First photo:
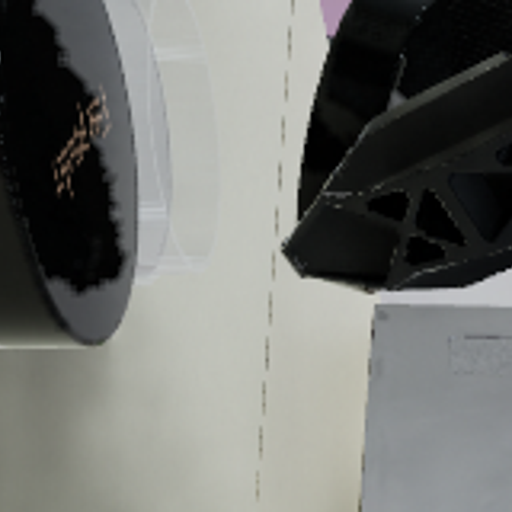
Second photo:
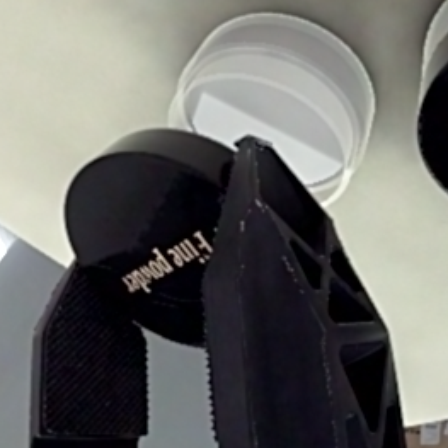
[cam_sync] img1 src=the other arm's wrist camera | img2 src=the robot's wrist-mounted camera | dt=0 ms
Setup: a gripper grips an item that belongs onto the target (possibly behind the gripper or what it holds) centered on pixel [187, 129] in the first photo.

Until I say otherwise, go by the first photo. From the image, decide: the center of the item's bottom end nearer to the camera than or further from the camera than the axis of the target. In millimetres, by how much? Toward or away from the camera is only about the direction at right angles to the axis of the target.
Further, 6.2 mm

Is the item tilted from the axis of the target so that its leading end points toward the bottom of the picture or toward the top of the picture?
Up

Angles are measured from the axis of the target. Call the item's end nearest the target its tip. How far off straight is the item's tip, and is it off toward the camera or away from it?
6°, away from the camera

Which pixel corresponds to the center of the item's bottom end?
[346, 132]

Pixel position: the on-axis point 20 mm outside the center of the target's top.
[304, 128]

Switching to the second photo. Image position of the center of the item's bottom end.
[188, 233]

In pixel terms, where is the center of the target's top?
[255, 152]

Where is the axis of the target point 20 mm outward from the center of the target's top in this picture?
[224, 215]

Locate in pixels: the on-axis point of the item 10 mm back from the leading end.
[166, 261]

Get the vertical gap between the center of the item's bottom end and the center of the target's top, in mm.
26.3 mm

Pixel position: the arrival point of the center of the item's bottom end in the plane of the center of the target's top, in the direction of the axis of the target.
[233, 150]

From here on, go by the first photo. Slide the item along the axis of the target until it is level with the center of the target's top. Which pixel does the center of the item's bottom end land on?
[196, 133]

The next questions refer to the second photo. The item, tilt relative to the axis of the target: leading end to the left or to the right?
Right
